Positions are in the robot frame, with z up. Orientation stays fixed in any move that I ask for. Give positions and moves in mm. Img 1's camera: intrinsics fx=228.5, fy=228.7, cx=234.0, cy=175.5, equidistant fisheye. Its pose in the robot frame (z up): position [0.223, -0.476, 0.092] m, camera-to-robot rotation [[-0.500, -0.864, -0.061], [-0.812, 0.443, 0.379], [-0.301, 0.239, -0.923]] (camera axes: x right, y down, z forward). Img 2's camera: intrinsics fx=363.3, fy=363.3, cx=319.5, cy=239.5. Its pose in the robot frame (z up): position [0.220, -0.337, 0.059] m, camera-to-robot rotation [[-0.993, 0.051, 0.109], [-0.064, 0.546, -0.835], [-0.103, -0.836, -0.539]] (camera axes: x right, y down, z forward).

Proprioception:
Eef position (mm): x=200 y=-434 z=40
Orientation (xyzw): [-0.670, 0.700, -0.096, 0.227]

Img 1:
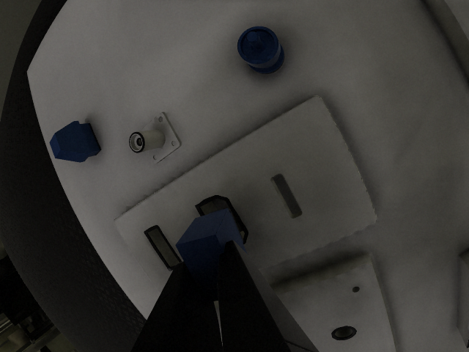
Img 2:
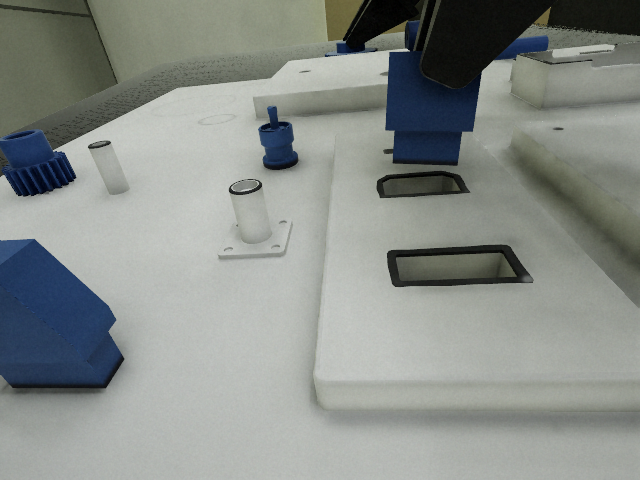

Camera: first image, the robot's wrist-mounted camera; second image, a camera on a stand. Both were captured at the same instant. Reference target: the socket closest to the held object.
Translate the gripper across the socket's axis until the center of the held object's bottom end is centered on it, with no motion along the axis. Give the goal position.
x=202 y=-431 z=40
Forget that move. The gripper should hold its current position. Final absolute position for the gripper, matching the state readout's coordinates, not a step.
x=200 y=-434 z=40
